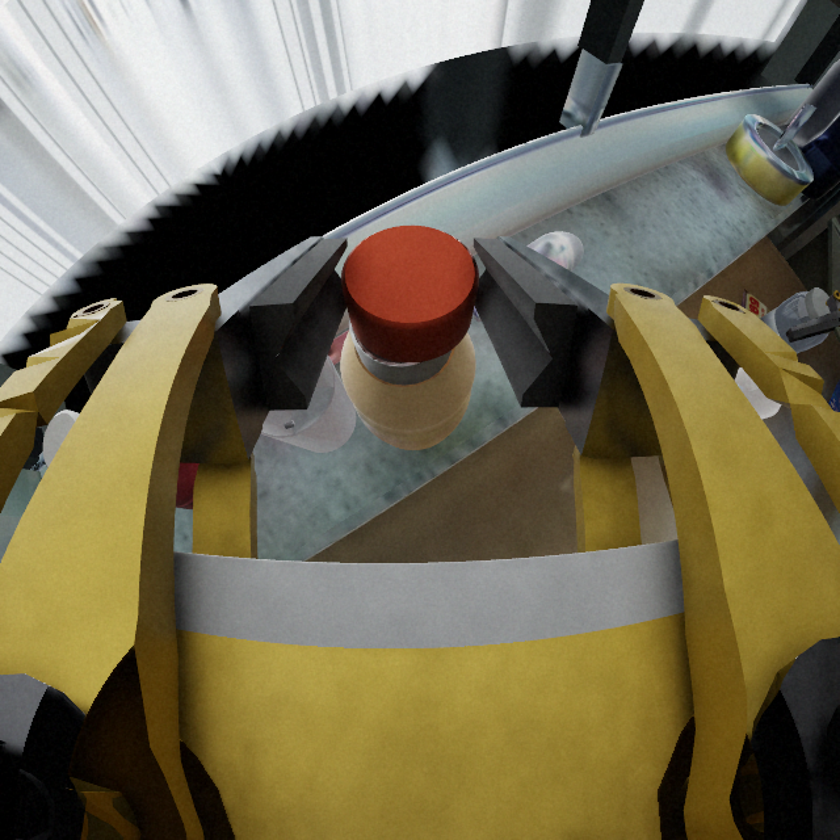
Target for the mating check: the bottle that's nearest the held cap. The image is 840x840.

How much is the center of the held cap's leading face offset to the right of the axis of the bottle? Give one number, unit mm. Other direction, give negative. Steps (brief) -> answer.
Bottom at (410, 308), bottle at (401, 318)
Gap along the axis ≈ 3.4 mm
Pushed straight on, it lands at (411, 313)
Its miss has a component of 9.6 px to the right
Scale that way ≈ 3.02 px/mm
Offset = 9.6 / 3.02 = 3.2 mm
Answer: 3.2
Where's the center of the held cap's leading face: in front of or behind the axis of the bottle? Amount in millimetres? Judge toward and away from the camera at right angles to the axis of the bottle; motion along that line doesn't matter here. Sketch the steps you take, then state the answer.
Bottom at (410, 308), bottle at (401, 318)
Gap along the axis ≈ 3.4 mm
Pushed straight on, it lands at (411, 313)
Its miss has a component of 4.1 px away from the viewer
Scale that way ≈ 2.68 px/mm
Offset = 4.1 / 2.68 = 1.5 mm
Answer: 1.5 mm behind
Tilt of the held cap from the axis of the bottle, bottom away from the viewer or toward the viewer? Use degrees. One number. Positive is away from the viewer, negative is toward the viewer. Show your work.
If it were straight, the held cap would be seen about 27° from end-on
It's seen about 35° from end-on
Its top leans 35 - 27 = 8° away from the viewer, so its bottom points toward the viewer
Answer: -8
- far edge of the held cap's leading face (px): (406, 262)
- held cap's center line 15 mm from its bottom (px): (410, 279)
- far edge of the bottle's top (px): (398, 272)
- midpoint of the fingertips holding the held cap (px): (410, 266)
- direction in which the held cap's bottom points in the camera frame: [0.00, 0.33, 0.94]
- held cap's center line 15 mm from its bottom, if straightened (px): (409, 285)
